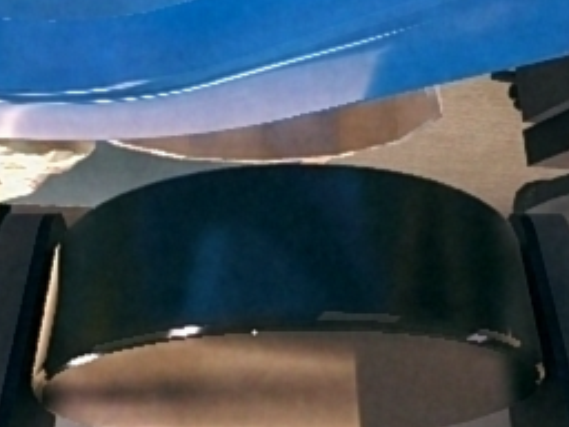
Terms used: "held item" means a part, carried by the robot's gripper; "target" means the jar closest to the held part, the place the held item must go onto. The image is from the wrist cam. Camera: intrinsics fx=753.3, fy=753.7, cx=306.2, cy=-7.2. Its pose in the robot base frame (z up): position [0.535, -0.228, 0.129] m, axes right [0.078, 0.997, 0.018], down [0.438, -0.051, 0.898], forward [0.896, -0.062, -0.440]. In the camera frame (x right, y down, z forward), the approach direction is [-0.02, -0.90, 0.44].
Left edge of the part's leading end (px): [61, 267]

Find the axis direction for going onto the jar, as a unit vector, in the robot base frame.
[0.00, 0.00, -1.00]
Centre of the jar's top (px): [258, 118]

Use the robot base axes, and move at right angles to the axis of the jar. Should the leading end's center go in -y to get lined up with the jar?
Yes
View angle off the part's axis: 70°
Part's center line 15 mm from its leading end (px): [290, 379]

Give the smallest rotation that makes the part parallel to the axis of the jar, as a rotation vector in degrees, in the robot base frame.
[2, 13, 0]
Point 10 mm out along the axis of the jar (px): [257, 183]
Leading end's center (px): [289, 264]
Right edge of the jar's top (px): [439, 117]
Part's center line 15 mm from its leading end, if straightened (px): [290, 382]
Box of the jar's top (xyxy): [69, 51, 442, 162]

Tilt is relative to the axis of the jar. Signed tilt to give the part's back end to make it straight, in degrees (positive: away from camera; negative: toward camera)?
+14°

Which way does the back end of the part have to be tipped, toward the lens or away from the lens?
Away from the lens
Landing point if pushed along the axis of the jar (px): [288, 117]
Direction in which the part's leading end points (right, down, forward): [-0.03, -0.77, 0.64]
